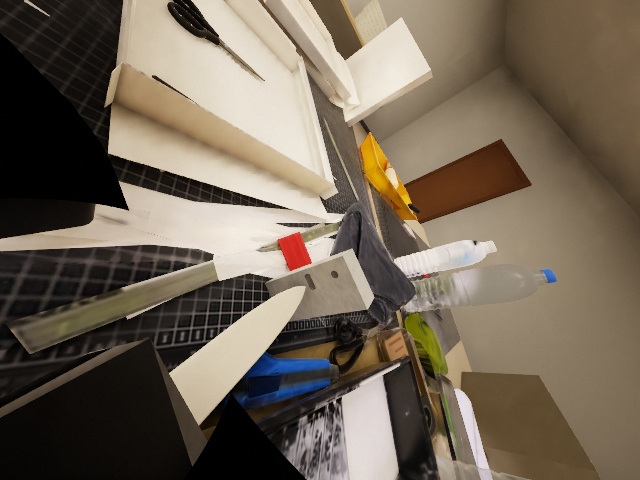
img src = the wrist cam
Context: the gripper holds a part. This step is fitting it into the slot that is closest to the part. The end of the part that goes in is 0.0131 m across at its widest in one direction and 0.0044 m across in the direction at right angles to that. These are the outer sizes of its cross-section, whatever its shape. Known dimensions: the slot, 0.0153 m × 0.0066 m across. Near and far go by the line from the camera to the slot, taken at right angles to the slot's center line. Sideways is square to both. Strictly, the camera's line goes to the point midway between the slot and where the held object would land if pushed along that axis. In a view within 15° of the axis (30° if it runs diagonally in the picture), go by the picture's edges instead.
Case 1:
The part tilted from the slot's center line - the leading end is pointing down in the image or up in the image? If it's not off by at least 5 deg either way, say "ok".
ok

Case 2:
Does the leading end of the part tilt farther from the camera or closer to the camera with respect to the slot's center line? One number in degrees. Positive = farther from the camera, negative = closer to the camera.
4

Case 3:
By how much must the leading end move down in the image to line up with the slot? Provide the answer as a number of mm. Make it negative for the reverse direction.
-0.5

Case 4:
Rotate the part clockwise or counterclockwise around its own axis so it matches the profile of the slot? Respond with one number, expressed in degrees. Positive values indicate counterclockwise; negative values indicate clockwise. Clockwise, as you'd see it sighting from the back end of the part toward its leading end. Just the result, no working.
-2

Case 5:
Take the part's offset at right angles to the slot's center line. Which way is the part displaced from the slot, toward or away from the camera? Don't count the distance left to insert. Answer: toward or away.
away

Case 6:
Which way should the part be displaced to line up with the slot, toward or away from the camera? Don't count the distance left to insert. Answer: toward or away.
toward

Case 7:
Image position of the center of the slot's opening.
(310, 281)

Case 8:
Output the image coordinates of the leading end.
(304, 287)

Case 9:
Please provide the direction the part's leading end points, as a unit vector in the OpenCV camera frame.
[0.42, -0.24, 0.87]

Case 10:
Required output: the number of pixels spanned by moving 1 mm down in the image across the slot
1.1

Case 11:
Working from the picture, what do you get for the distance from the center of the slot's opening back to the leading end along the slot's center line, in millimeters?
4.1 mm

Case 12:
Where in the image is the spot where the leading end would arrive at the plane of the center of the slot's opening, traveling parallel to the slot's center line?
(306, 285)
